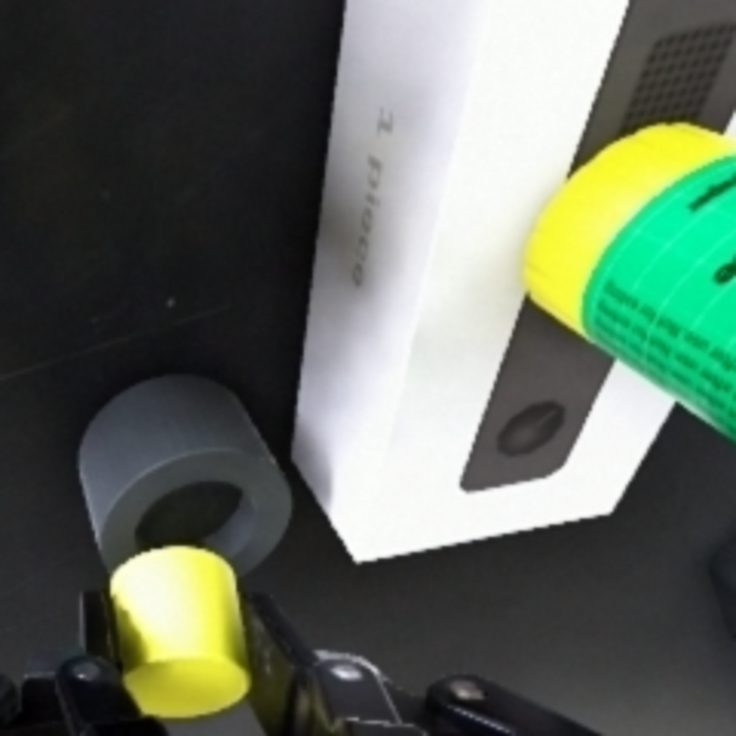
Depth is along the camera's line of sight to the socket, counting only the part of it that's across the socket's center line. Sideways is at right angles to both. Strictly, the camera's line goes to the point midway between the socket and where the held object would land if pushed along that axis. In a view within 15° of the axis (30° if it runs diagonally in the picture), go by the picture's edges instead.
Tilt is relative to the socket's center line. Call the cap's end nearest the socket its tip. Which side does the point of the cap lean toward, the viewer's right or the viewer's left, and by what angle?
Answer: The viewer's right, 10°

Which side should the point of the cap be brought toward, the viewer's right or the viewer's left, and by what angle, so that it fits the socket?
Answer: The viewer's left, 10°

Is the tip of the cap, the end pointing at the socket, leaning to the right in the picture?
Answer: Yes

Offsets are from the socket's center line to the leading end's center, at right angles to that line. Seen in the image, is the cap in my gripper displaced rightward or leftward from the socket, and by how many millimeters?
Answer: Leftward, 10 mm

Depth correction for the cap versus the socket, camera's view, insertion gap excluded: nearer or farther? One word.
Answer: nearer

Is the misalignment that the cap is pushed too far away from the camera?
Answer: Yes

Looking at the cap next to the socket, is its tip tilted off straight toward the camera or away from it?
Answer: Its tip is tilted off toward the camera.

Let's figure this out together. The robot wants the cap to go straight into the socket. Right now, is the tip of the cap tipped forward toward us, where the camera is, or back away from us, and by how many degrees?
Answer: Forward toward us, 4 degrees.
